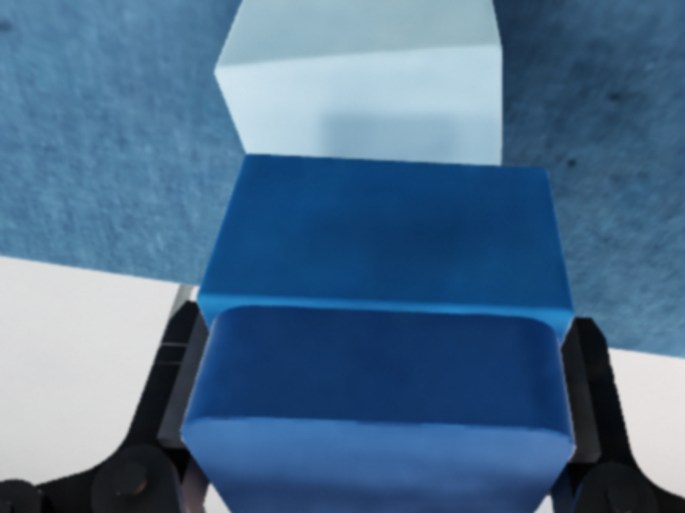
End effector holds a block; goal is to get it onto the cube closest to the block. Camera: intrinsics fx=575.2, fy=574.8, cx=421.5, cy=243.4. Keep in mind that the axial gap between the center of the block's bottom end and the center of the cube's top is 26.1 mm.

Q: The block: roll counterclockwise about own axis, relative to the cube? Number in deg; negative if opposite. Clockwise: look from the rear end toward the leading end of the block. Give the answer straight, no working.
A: -8

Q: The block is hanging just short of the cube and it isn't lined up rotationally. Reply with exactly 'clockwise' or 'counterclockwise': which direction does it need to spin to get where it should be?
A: counterclockwise

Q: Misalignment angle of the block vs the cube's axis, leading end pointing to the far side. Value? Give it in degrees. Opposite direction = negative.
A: -1

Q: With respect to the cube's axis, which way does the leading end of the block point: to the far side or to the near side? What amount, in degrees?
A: Near side, 1°

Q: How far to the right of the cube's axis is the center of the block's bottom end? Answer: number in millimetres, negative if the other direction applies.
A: 5

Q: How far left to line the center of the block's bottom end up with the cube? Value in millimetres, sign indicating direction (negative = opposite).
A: 5

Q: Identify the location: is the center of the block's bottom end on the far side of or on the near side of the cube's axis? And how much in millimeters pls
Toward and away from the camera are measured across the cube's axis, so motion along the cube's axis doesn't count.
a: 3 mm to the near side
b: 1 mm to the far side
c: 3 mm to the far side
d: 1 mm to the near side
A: c

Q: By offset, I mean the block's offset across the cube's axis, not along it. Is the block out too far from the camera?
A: Yes

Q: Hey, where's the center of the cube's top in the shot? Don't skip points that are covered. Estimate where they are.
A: (379, 177)

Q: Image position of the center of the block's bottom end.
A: (394, 257)

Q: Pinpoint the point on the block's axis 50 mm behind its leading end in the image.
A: (382, 464)

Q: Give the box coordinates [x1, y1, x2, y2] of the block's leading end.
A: [242, 152, 549, 332]

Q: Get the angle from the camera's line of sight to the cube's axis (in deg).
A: 41°

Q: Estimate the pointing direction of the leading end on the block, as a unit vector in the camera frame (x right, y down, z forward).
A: [0.02, -0.75, 0.66]

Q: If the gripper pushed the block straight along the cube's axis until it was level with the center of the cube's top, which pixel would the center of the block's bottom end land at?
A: (396, 186)
